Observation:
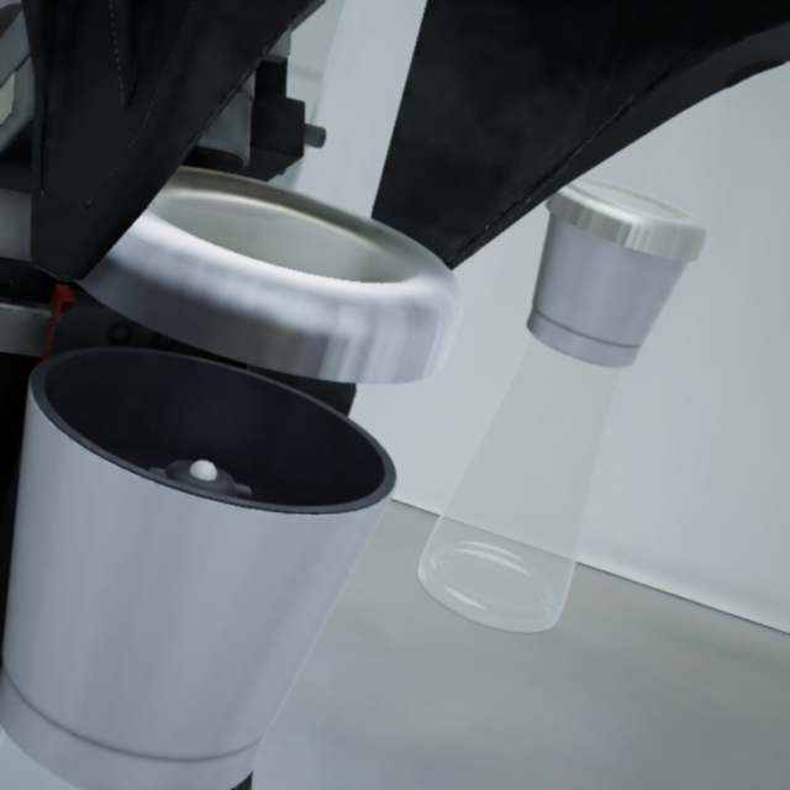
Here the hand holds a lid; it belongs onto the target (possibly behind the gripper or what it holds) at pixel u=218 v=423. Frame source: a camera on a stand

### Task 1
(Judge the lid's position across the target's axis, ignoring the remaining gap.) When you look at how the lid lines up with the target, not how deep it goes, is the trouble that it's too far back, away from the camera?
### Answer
Yes

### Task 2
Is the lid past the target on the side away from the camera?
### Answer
Yes

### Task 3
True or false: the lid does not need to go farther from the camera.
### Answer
True
